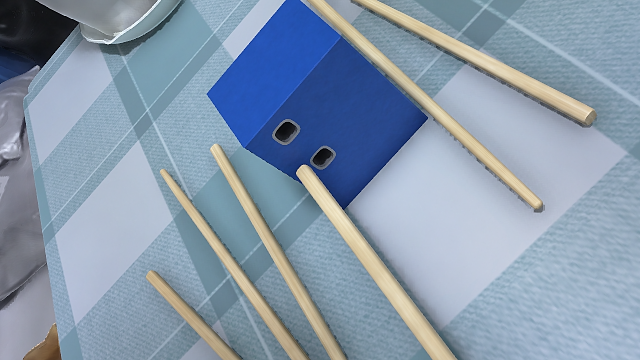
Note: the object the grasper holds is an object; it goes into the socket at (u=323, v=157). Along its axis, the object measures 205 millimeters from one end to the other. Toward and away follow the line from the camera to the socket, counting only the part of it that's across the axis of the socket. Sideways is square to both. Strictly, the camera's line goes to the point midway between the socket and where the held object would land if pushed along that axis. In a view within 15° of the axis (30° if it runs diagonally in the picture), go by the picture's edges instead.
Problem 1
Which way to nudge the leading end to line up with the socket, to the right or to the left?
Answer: right
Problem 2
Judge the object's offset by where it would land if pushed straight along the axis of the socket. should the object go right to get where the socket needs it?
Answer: yes
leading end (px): (303, 170)
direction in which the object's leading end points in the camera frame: [-0.44, -0.57, 0.70]
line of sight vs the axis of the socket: 44 deg
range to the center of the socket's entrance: 24.0 cm
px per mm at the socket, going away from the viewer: 2.0
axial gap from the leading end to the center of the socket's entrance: 2.7 mm
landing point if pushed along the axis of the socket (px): (299, 166)
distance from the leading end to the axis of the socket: 9.3 mm
